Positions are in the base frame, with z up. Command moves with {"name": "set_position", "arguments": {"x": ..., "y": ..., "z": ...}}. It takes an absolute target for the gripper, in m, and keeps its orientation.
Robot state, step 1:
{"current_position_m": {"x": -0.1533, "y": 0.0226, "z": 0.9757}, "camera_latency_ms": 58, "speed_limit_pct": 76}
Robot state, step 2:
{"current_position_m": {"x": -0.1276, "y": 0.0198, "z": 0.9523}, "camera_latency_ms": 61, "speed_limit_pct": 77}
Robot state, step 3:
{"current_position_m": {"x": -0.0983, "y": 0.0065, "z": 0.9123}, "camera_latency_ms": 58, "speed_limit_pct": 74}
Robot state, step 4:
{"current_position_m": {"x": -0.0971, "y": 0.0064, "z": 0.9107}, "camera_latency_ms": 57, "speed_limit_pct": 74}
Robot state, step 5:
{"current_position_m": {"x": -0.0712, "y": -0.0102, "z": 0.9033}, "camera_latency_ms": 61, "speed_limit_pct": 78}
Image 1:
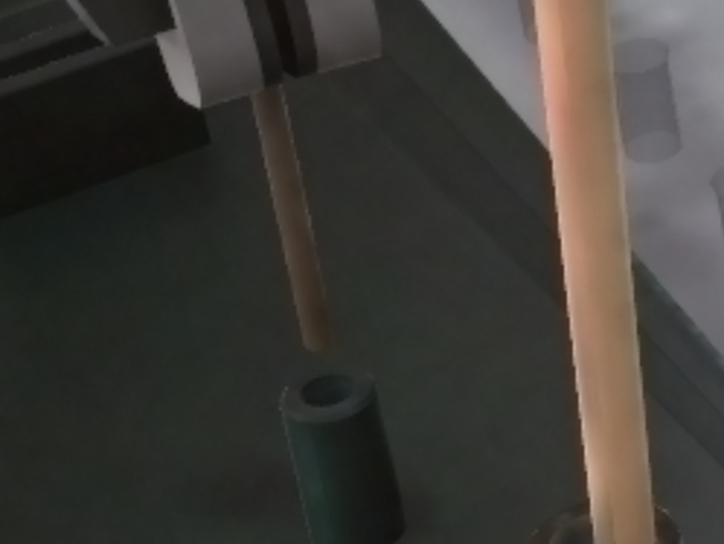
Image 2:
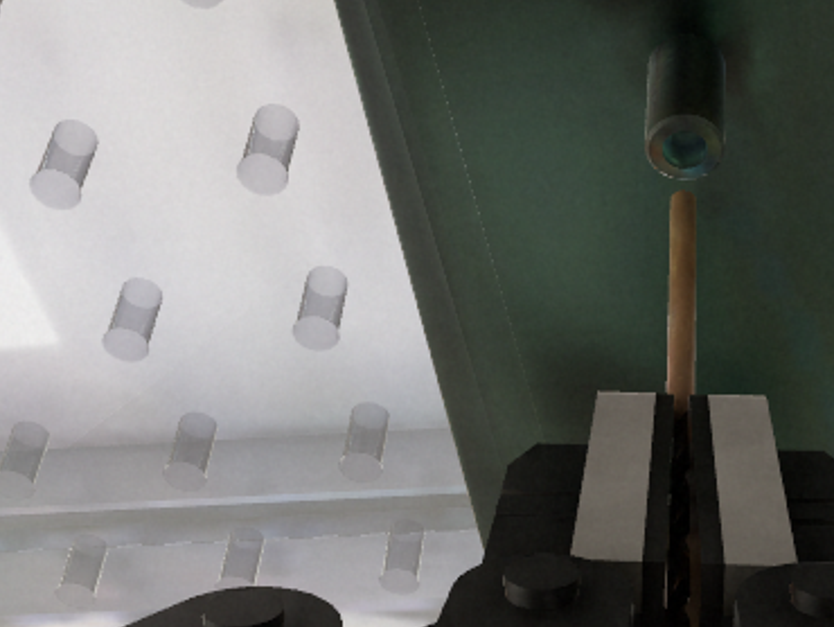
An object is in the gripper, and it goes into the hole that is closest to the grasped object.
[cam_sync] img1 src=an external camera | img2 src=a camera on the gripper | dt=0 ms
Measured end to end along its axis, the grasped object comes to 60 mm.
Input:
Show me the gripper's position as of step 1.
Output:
{"x": -0.1533, "y": 0.0226, "z": 0.9757}
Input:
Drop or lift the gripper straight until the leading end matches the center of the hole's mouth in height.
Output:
{"name": "set_position", "arguments": {"x": -0.0712, "y": -0.0102, "z": 0.8978}}
